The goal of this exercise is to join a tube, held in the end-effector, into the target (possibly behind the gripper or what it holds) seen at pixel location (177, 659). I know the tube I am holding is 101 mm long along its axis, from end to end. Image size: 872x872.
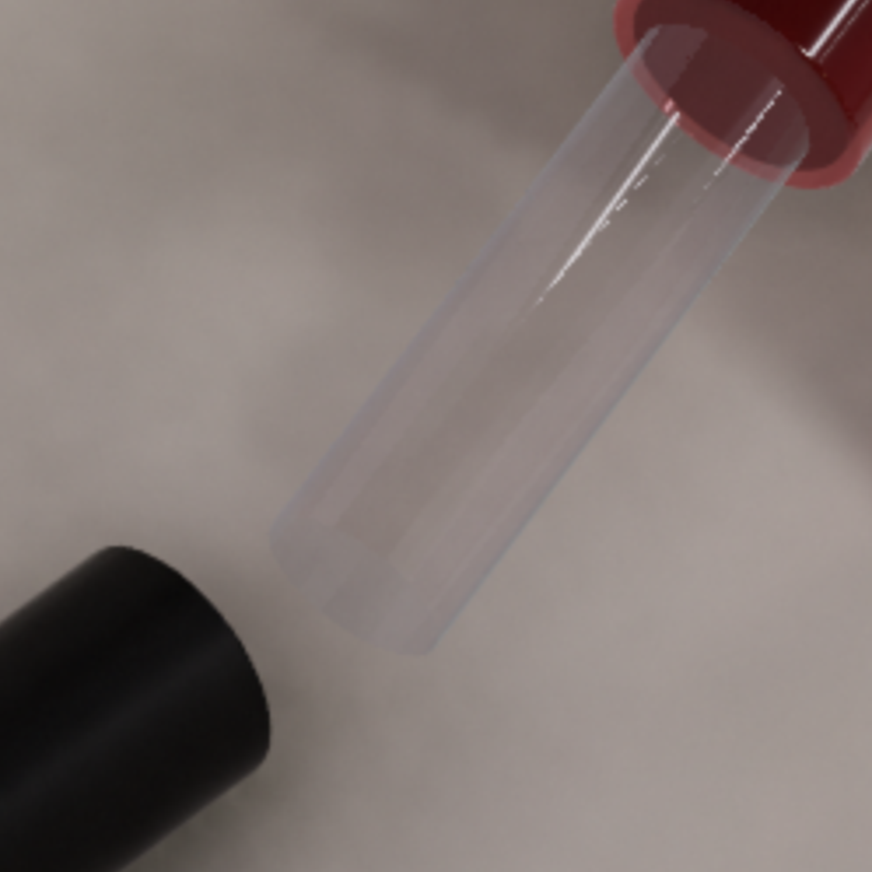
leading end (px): [352, 587]
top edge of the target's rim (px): [106, 564]
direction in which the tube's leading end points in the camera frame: [-0.56, 0.75, -0.35]
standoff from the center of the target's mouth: 8.9 mm
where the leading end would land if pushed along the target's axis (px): [225, 682]

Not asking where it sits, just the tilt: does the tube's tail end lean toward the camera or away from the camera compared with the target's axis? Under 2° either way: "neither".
toward

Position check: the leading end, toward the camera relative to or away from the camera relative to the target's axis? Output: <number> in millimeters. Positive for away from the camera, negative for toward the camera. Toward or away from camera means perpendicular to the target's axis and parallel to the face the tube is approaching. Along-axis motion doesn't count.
-2.7

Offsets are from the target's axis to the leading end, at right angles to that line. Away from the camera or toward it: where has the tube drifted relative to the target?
Toward it

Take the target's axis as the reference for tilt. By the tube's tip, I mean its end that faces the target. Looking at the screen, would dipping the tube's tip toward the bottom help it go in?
No
